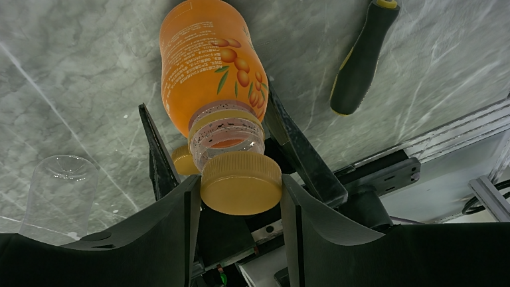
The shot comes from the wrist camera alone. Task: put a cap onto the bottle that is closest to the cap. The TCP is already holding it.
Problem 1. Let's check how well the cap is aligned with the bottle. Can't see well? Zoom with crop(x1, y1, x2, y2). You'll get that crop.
crop(160, 90, 320, 250)
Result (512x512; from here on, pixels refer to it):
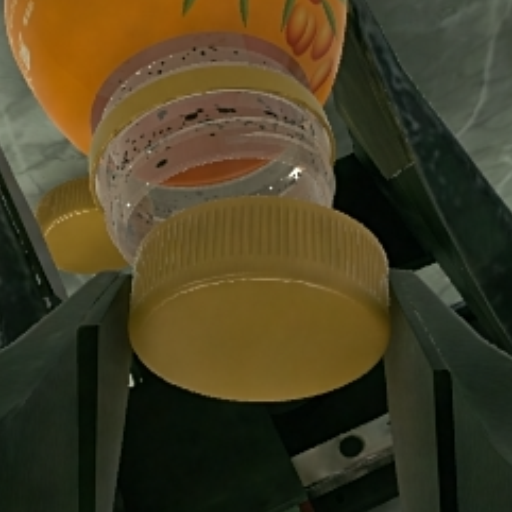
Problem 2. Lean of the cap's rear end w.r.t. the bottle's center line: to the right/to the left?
left
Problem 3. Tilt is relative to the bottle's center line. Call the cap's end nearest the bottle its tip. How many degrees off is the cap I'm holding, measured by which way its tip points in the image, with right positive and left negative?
11.9°
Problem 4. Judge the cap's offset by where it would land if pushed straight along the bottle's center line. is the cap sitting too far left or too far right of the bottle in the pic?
too far right
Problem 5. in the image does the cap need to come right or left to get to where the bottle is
left
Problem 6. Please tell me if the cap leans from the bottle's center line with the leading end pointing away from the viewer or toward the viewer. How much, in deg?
away, 2.3°
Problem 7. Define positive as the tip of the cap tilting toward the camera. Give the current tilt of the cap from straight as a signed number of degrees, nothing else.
-2.3
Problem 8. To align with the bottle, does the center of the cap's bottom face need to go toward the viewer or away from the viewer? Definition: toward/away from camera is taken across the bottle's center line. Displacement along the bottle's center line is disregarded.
toward
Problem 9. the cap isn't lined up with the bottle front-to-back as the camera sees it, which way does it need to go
forward, toward the camera
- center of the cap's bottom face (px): (261, 274)
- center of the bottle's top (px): (227, 224)
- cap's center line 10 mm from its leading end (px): (260, 328)
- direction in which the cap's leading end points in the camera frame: [-0.02, -0.76, 0.65]
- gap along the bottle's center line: 5 mm
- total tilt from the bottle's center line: 12.1°
